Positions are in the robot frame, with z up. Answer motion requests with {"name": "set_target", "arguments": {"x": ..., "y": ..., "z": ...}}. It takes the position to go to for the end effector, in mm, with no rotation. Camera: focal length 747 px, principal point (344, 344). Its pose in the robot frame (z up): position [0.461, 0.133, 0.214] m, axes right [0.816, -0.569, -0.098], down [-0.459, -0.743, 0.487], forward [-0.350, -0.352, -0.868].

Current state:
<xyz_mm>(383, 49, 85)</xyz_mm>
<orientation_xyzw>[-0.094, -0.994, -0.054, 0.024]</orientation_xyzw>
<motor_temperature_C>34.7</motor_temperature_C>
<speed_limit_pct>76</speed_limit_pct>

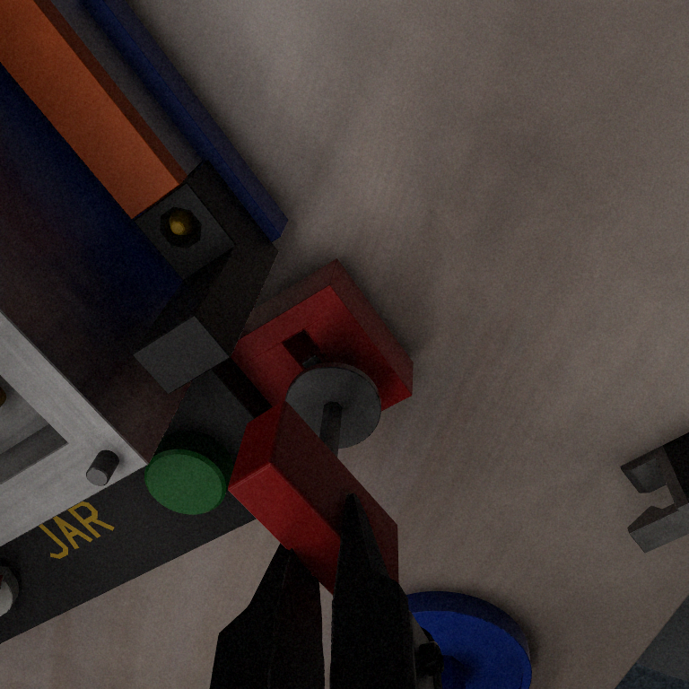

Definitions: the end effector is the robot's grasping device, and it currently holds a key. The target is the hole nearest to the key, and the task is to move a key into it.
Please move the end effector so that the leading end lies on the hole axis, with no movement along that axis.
{"name": "set_target", "arguments": {"x": 380, "y": 53, "z": 85}}
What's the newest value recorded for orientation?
[-0.094, -0.994, -0.054, 0.024]
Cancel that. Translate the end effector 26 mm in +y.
{"name": "set_target", "arguments": {"x": 383, "y": 75, "z": 85}}
